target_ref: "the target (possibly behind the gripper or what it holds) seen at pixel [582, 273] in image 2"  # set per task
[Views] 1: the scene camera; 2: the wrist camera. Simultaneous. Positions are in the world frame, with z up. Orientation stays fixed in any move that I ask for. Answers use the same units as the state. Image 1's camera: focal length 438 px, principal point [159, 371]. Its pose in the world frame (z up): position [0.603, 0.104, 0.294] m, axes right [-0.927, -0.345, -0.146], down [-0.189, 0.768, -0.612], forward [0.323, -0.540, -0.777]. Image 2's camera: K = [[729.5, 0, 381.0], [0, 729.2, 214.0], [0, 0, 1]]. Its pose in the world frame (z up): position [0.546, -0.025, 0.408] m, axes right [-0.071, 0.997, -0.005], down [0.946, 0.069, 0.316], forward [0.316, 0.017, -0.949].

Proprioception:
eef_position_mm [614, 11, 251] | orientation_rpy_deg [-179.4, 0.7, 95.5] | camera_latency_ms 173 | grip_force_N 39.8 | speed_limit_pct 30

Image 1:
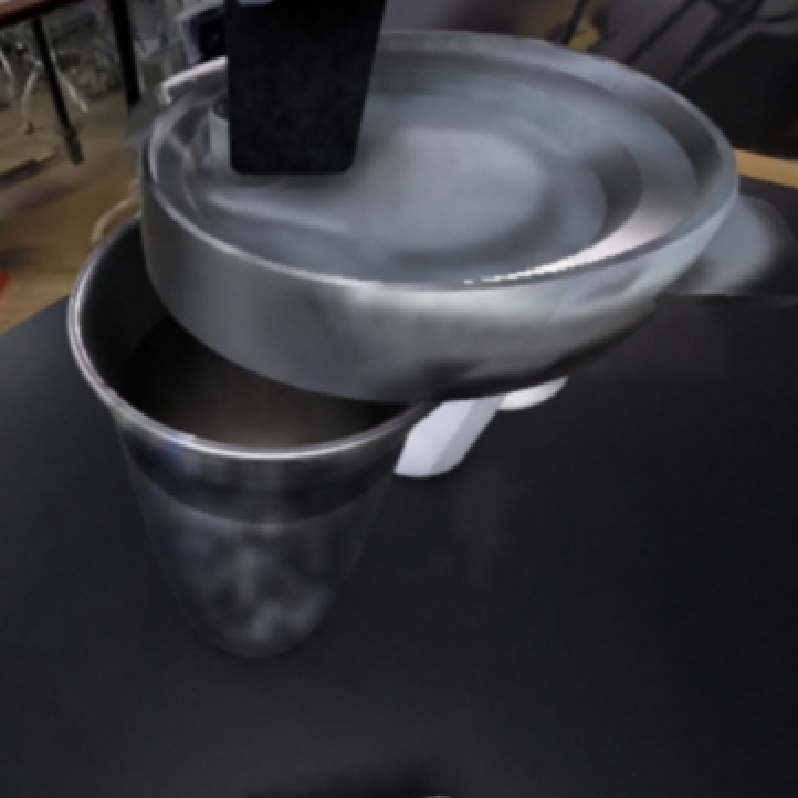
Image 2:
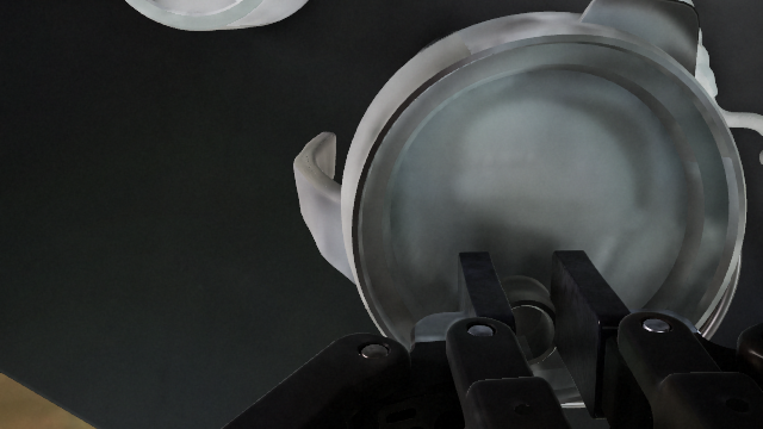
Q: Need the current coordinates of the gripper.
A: [614, 11, 251]
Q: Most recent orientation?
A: [-179.4, 0.7, 95.5]
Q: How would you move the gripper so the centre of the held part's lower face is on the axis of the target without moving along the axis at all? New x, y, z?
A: [633, 28, 251]
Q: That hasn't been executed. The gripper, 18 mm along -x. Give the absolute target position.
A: [596, 11, 251]
